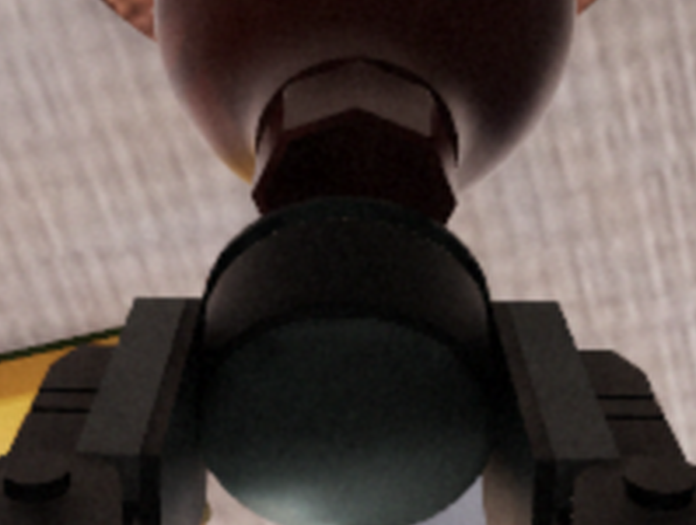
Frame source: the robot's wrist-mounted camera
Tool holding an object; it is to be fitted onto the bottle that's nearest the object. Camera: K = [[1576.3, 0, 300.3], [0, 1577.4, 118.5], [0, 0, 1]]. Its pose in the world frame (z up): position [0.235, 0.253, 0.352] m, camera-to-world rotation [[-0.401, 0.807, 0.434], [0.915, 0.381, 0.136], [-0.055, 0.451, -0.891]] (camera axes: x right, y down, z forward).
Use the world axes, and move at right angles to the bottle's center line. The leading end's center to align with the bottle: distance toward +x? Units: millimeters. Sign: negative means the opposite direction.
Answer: -0.3
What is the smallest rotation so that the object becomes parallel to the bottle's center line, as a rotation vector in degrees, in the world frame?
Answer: [3, -4, 0]
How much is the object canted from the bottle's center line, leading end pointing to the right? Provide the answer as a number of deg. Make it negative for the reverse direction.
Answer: -1
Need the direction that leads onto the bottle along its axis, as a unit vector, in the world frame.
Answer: [0.00, 0.00, -1.00]
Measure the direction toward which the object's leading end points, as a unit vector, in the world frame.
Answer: [-0.07, -0.05, -1.00]
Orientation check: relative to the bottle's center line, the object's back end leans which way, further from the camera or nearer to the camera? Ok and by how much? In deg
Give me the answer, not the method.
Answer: 5° further
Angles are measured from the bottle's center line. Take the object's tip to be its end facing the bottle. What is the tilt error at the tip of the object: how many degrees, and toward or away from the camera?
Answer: 5° toward the camera
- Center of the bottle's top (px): (353, 199)
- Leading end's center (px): (346, 314)
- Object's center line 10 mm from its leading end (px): (345, 379)
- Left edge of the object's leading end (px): (202, 308)
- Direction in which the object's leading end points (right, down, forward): [0.03, -0.53, 0.85]
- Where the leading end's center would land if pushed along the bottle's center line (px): (352, 200)
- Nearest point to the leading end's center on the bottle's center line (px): (347, 312)
